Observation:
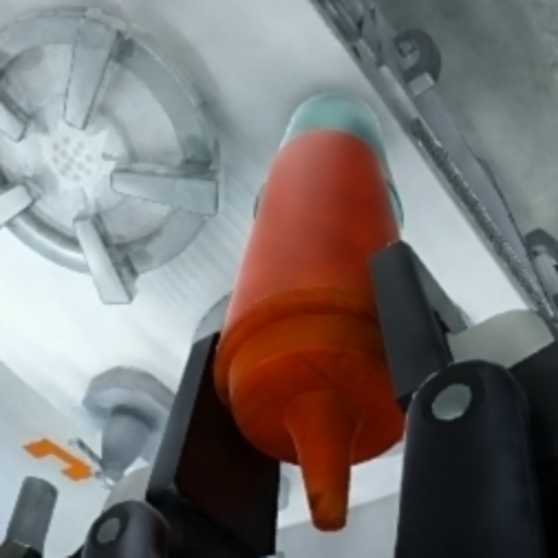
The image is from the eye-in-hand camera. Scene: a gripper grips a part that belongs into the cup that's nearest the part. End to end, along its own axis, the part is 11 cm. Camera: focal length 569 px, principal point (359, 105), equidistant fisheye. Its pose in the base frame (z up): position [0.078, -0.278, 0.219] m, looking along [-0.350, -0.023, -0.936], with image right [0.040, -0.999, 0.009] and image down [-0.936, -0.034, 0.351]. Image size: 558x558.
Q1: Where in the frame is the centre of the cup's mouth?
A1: (328, 222)
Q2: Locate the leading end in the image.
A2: (326, 184)
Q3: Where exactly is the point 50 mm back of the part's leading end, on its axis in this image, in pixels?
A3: (324, 274)
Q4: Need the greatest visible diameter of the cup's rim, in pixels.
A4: 143 px
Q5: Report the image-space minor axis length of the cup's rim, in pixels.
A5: 120 px
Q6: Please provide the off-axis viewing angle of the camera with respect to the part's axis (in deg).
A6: 22°
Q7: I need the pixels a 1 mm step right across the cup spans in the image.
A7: 3.2
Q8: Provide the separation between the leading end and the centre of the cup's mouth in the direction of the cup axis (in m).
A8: 0.0061 m
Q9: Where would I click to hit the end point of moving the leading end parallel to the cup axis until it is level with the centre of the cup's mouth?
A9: (327, 174)
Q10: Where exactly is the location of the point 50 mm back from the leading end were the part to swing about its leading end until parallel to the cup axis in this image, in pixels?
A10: (317, 294)
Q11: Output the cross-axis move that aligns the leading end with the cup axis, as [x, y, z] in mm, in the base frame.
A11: [-17.0, -0.4, 0.0]
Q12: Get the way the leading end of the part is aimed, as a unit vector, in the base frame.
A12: [-0.11, 0.03, -0.99]
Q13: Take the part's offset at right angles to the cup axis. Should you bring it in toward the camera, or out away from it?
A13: Out away from it
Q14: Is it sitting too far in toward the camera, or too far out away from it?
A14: Too far in toward the camera
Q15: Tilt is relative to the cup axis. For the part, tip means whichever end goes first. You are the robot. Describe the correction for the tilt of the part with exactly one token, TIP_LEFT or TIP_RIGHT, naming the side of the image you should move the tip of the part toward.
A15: TIP_RIGHT
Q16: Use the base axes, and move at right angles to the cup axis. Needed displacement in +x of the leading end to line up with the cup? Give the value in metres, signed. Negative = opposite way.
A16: -0.0170
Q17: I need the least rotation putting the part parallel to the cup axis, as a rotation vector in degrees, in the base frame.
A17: [-2, -6, 0]
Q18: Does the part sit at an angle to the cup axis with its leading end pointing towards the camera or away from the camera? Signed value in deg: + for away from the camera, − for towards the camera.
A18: 6
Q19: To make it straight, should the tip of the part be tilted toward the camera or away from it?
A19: The tip should be tilted 6° toward the camera.
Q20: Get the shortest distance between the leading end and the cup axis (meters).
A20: 0.0171 m
